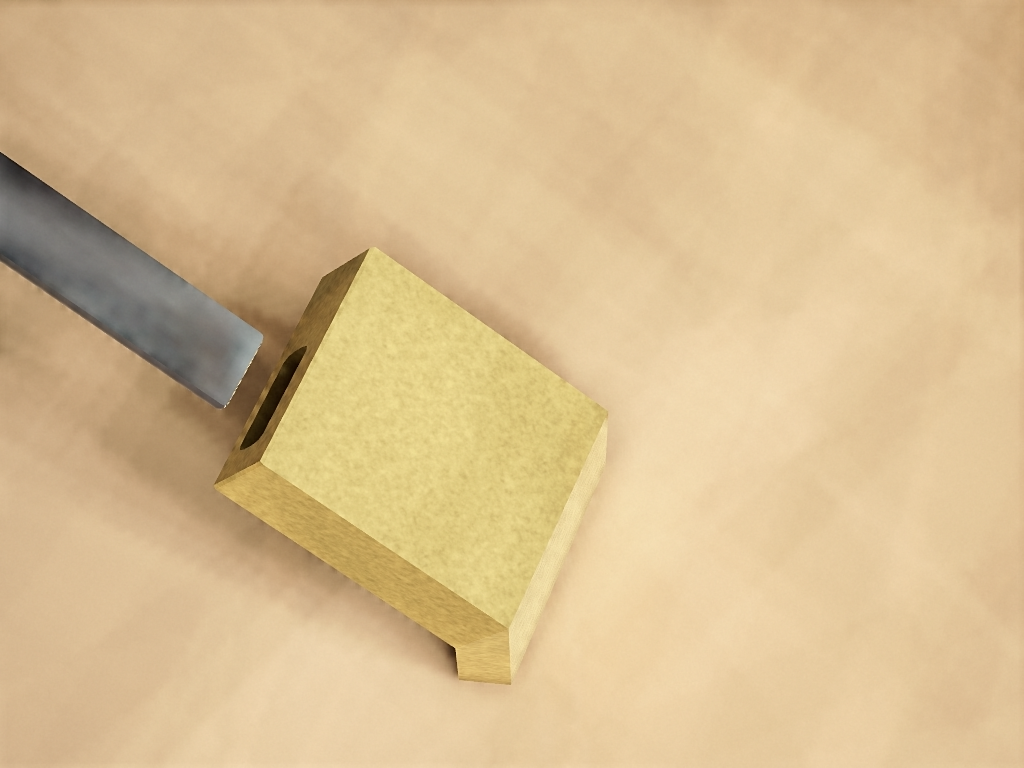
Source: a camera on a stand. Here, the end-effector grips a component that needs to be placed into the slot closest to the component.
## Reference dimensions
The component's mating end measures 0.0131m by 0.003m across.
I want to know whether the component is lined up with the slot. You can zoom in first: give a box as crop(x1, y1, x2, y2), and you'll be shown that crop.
crop(0, 160, 490, 650)
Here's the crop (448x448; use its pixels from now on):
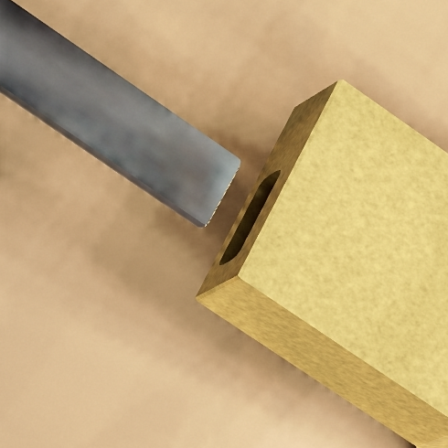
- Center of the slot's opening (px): (250, 217)
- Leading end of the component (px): (222, 195)
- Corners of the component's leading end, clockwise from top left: (237, 163), (245, 159), (207, 228), (200, 232)
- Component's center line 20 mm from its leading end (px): (116, 123)
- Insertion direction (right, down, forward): [0.78, 0.55, 0.30]
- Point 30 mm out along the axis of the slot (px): (94, 111)

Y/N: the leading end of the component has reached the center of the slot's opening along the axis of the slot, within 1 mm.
No
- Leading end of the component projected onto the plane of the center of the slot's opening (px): (264, 224)

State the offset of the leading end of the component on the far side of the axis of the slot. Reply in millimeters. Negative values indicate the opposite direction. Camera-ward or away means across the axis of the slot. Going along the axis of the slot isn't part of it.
-10.0

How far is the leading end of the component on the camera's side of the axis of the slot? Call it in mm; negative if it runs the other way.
+10.0

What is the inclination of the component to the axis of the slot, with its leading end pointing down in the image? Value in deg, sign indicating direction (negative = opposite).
0

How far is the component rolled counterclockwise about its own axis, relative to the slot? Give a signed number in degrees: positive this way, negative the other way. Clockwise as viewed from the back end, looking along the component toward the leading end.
-3
